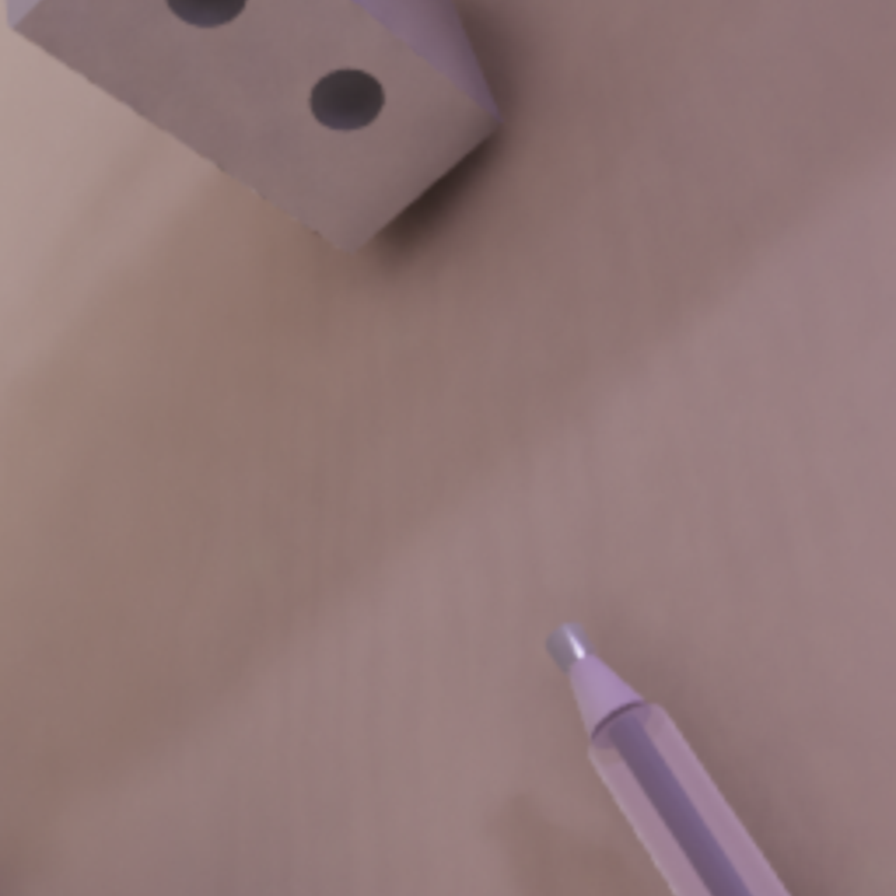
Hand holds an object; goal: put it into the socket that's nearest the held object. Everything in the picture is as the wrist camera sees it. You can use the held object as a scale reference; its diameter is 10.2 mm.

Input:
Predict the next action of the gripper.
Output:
Tilt the object's rear end 12° to the left, pivoting on its leading end. Move the object 5.0 mm to the left. Then push it straight in.
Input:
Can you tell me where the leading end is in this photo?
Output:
[563, 637]
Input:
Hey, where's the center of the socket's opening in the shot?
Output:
[347, 100]
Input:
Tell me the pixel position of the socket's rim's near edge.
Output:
[336, 70]
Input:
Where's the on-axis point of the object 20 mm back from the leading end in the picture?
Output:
[644, 760]
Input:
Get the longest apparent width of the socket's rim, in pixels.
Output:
74
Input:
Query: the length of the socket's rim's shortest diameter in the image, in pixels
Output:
62
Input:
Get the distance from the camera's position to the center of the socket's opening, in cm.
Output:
28.3 cm
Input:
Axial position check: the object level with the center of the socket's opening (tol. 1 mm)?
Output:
no
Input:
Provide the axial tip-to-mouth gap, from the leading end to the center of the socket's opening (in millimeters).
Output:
117.6
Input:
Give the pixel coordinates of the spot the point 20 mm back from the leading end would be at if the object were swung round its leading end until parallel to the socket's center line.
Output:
[610, 773]
